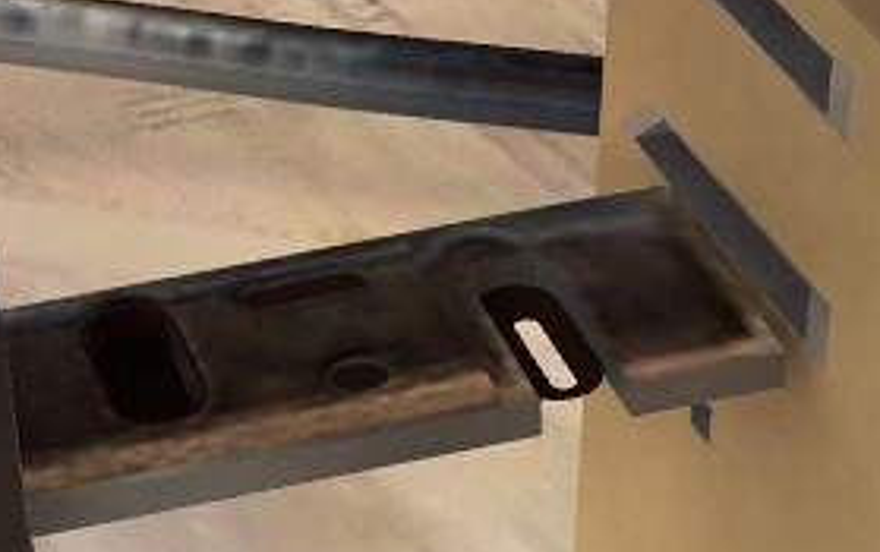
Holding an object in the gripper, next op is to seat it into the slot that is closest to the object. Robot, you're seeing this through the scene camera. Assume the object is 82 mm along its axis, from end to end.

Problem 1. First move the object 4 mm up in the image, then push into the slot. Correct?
Not yet. Tilt the object's tail end 5 deg closer to the camera, pivoting on its leading end. Then make that move, and slide it straight in.
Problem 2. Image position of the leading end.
x=710, y=265
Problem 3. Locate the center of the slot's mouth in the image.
x=717, y=210
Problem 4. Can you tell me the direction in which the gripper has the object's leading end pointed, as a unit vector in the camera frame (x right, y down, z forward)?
[0.97, -0.17, 0.18]
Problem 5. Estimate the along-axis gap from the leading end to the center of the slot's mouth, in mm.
1
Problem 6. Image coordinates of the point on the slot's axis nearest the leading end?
x=700, y=213
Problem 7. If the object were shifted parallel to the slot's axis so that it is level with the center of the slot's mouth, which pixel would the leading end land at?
x=727, y=262
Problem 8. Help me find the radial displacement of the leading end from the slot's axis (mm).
4
